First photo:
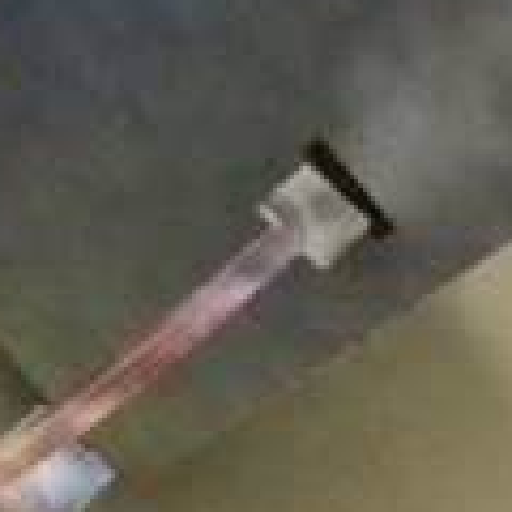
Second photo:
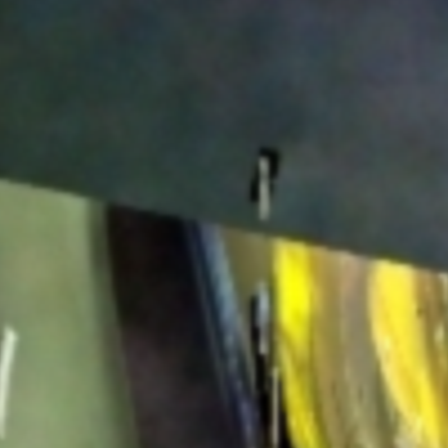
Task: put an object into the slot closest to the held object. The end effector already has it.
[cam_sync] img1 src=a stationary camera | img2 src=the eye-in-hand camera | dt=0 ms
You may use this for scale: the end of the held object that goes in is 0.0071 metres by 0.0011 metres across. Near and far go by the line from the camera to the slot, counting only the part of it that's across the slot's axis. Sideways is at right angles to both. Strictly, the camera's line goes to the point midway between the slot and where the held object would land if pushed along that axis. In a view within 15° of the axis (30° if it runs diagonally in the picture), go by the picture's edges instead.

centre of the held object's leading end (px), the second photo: [263, 178]
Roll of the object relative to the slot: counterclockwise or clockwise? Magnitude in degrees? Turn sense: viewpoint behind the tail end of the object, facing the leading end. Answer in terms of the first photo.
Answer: counterclockwise, 11.8°
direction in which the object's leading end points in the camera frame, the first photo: [0.46, -0.48, 0.75]
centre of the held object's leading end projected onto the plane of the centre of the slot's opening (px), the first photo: [346, 188]
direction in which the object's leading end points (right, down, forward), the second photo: [-0.01, -0.38, 0.92]
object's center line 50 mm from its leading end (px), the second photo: [268, 380]
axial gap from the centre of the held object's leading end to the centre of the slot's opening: 1.1 mm
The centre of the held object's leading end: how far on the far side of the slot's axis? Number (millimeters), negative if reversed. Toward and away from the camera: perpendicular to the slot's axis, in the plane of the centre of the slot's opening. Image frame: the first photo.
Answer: 0.2
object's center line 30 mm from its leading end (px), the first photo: [87, 409]
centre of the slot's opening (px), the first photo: [349, 190]
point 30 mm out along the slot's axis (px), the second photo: [248, 284]
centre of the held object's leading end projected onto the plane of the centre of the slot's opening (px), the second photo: [264, 175]
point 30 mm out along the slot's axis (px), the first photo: [94, 419]
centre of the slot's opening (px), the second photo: [265, 176]
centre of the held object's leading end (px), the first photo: [337, 196]
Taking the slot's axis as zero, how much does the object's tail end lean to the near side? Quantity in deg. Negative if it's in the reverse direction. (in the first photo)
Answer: 5.0
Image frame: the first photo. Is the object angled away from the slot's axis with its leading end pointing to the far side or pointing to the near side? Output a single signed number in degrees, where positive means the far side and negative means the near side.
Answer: 5.0
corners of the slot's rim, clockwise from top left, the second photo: [261, 149], [280, 153], [269, 203], [249, 199]
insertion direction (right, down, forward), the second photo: [0.07, -0.39, 0.92]
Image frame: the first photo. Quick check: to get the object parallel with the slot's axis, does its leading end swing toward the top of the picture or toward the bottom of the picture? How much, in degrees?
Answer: up, 1.2°
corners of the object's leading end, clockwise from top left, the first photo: [308, 162], [372, 222], [367, 229], [304, 169]
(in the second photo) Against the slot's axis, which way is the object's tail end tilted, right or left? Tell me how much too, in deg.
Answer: right, 5.0°
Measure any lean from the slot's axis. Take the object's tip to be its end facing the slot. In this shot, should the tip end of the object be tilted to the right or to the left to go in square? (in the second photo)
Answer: It should be tilted to the right.
